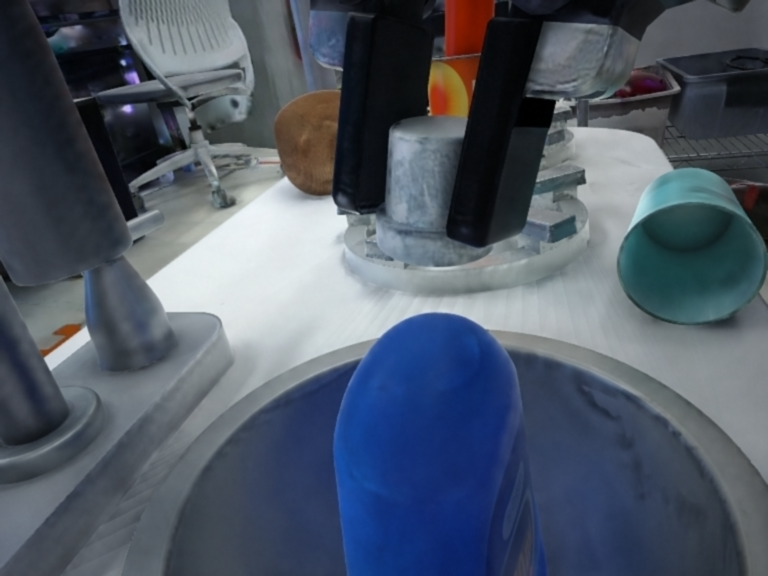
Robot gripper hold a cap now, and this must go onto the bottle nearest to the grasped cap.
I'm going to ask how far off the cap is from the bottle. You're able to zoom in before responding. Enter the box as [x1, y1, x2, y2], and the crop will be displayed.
[310, 60, 640, 390]
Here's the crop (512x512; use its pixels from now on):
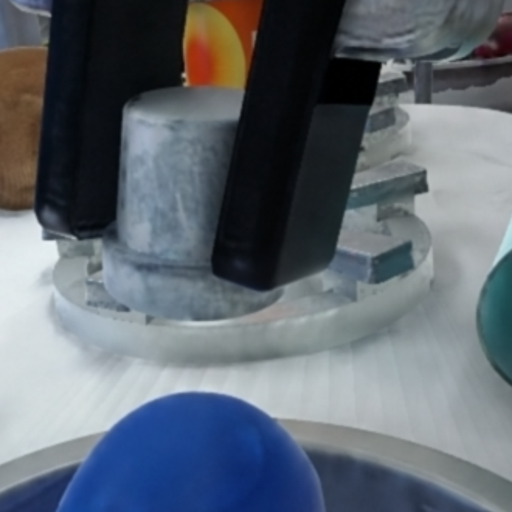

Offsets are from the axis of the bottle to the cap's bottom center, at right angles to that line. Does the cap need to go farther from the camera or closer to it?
Closer to the camera, by 1 mm.

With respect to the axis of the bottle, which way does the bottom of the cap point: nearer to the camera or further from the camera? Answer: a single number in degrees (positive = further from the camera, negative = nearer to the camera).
3

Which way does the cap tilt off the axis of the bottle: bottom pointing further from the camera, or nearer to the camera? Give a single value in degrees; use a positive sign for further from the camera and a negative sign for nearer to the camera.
3
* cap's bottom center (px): (195, 279)
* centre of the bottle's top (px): (180, 416)
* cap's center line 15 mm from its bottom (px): (198, 175)
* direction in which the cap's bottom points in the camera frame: [0.02, 0.86, 0.50]
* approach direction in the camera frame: [0.14, 0.88, 0.44]
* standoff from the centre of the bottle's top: 21 mm
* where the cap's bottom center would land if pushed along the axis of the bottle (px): (209, 409)
